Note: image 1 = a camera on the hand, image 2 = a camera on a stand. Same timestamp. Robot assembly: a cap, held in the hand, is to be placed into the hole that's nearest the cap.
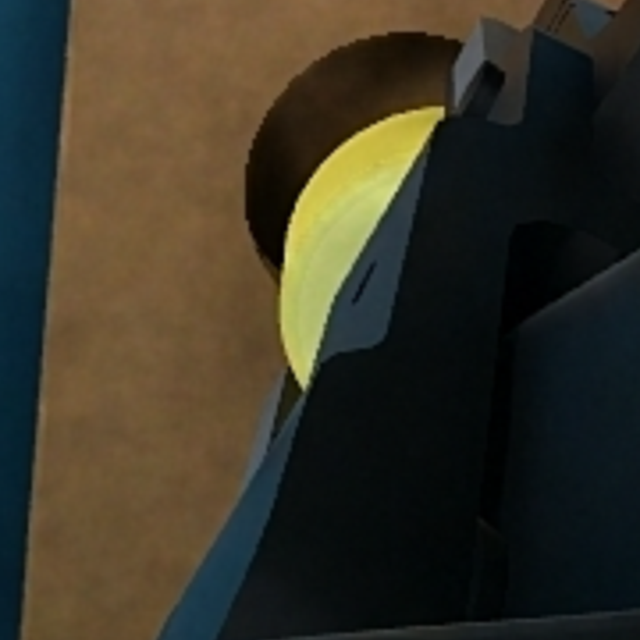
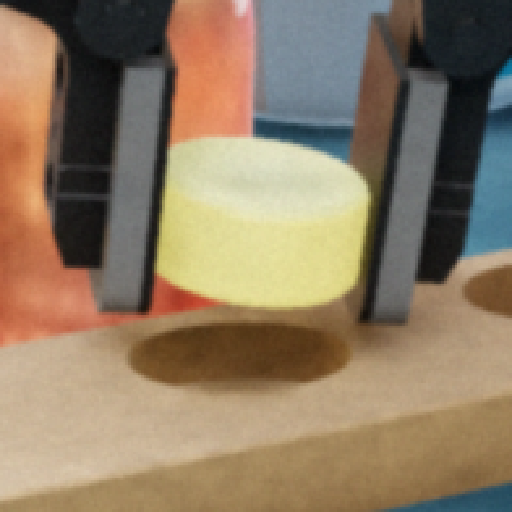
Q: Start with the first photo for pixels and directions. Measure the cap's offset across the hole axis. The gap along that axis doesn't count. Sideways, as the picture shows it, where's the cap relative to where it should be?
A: Too far right
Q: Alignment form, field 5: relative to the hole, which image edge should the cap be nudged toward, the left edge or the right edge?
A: Left edge
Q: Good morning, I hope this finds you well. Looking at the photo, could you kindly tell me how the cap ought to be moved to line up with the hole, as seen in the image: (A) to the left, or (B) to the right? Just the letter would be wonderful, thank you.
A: A
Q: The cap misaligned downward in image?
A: Yes
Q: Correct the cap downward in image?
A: No
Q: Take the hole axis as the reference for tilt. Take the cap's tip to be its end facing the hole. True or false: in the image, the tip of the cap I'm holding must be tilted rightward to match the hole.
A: False
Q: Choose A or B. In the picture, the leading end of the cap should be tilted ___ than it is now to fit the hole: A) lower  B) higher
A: A
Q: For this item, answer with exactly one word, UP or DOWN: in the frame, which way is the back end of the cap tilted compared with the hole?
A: DOWN
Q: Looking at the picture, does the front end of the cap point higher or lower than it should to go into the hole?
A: higher
